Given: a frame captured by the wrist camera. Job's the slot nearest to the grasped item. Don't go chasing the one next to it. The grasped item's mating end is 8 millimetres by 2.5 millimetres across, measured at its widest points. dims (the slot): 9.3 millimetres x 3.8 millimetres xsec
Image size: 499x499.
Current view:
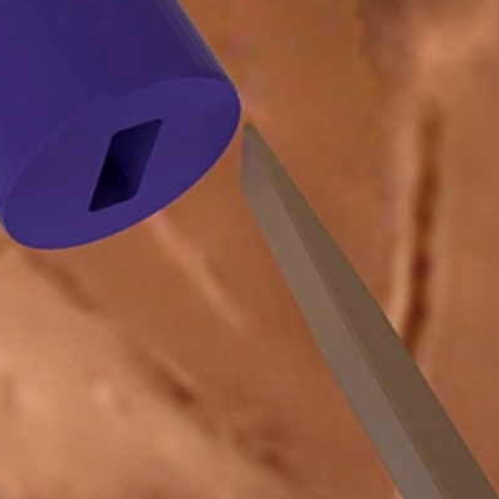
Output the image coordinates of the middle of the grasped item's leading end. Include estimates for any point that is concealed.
(245, 156)
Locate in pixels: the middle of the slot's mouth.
(124, 166)
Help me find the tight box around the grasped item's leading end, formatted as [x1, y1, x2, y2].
[238, 119, 253, 190]
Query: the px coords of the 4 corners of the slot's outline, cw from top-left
(113, 132), (164, 116), (135, 197), (87, 214)
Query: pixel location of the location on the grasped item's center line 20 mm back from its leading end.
(398, 413)
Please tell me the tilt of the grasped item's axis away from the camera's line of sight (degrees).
61°
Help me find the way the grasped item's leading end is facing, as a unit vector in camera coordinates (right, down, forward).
[-0.39, -0.67, 0.63]
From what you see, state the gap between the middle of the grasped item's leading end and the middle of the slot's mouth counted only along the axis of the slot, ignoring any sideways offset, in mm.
3 mm
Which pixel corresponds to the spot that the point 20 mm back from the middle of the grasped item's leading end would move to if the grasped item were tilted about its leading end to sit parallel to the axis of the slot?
(413, 413)
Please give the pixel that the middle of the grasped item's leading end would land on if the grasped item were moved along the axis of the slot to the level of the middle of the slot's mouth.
(226, 125)
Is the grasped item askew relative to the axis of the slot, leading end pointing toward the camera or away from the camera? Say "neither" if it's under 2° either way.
away
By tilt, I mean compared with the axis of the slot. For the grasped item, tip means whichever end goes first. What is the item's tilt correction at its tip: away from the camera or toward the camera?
The tip needs 4° toward the camera.
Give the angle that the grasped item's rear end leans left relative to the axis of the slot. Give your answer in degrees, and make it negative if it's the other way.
2
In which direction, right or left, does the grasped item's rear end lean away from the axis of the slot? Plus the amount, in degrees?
left, 2°
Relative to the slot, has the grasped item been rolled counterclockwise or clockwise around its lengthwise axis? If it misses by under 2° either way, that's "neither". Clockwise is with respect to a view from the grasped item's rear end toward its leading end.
counterclockwise
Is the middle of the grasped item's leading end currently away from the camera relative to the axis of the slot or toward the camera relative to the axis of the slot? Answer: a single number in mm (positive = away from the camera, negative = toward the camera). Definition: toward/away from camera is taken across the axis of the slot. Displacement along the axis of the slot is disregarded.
3
